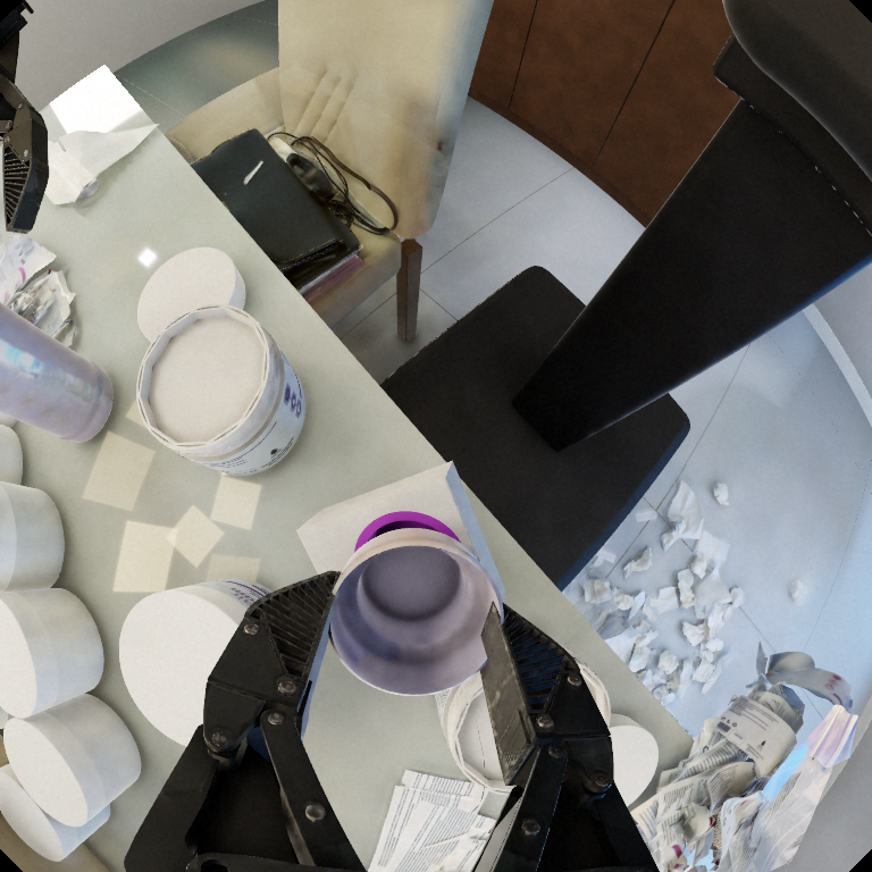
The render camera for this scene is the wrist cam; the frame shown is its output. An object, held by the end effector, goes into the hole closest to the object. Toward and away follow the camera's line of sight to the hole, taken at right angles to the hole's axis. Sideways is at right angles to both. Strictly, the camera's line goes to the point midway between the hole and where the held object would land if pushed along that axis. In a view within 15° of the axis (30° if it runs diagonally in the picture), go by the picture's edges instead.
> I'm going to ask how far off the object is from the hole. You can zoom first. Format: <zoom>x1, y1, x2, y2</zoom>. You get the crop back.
<zoom>290, 460, 540, 710</zoom>
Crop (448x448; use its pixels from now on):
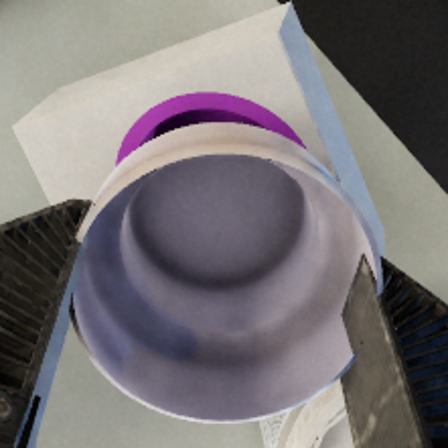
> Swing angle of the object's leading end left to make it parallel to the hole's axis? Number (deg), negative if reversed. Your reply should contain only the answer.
-8
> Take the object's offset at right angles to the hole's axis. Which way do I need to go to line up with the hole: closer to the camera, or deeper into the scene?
Closer to the camera.
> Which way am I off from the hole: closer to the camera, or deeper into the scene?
Deeper into the scene.
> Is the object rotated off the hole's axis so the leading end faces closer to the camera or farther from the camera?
farther
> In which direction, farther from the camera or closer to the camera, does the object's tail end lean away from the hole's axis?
closer
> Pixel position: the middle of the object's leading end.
(216,207)
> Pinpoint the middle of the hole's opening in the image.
(214,189)
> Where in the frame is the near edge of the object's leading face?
(244,131)
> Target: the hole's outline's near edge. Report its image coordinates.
(244,115)
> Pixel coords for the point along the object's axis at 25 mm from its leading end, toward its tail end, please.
(220,241)
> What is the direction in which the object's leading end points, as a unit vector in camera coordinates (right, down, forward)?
[-0.09, 0.00, 1.00]
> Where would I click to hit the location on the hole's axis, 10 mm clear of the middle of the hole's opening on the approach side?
(207,206)
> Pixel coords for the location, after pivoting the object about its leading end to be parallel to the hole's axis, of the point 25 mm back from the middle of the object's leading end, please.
(197,255)
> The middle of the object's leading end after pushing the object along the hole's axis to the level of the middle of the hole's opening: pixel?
(220,198)
